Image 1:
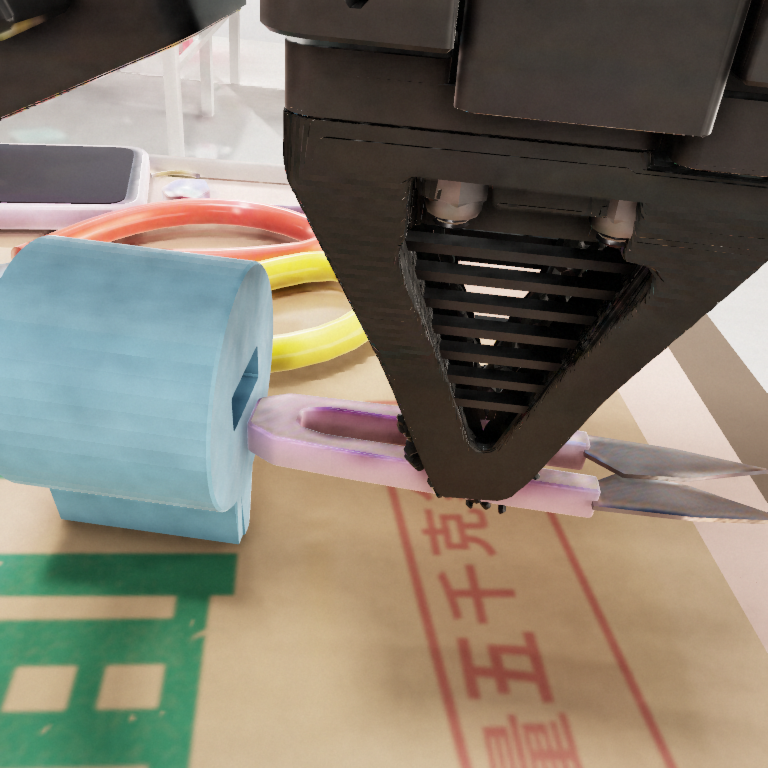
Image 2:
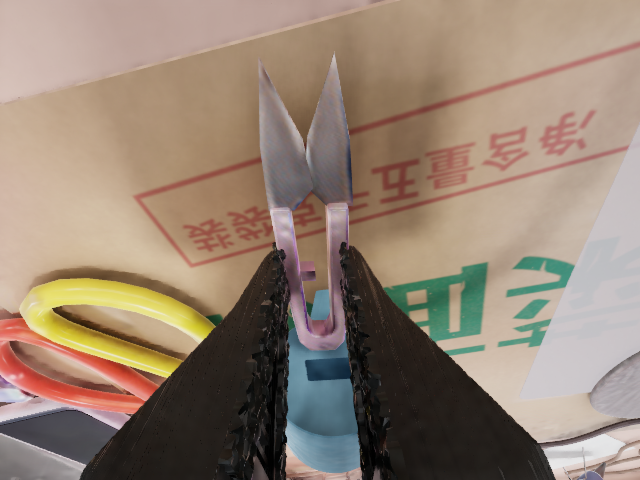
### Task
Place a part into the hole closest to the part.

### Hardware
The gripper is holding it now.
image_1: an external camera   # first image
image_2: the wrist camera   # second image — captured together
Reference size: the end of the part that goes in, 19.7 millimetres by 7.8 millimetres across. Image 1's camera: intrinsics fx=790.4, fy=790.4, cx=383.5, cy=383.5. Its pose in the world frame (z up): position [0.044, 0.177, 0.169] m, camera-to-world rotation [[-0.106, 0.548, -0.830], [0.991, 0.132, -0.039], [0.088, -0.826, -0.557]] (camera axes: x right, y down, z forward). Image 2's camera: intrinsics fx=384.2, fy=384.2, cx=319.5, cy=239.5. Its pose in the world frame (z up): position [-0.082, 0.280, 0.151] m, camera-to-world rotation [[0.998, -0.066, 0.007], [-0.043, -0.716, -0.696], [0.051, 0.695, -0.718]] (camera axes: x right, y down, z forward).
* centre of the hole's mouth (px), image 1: (245, 387)
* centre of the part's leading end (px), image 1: (252, 423)
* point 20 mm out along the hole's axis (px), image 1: (348, 400)
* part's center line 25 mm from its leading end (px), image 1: (372, 441)
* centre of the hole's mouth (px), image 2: (332, 368)
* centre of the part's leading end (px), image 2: (321, 342)
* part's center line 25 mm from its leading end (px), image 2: (318, 303)
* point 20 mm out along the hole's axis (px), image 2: (330, 340)
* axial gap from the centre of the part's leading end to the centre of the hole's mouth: 0.4 mm
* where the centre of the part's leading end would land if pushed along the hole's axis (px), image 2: (321, 342)
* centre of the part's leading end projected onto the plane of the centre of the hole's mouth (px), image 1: (250, 423)
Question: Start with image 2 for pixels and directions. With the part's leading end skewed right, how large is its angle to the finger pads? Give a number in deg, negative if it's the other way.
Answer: 0
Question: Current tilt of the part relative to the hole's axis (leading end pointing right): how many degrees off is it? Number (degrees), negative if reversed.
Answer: 1
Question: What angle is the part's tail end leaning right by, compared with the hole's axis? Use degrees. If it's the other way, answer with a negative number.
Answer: -1
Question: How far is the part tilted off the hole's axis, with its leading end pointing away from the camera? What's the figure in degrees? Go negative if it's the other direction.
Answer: -1
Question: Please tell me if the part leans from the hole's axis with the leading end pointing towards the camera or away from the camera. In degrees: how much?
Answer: 1 degree towards
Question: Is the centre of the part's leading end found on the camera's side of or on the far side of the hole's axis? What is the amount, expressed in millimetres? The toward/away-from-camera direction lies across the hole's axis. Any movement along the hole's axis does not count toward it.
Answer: 11.2 mm to the far side
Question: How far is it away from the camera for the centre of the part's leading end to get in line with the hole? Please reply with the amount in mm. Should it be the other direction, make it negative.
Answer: -11.2
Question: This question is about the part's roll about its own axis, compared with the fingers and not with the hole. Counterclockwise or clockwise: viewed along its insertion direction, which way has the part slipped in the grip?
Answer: It has slipped clockwise in the grip.
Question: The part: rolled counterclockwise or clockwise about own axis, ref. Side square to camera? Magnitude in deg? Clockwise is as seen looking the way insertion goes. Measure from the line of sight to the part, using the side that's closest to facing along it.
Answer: 5 degrees clockwise
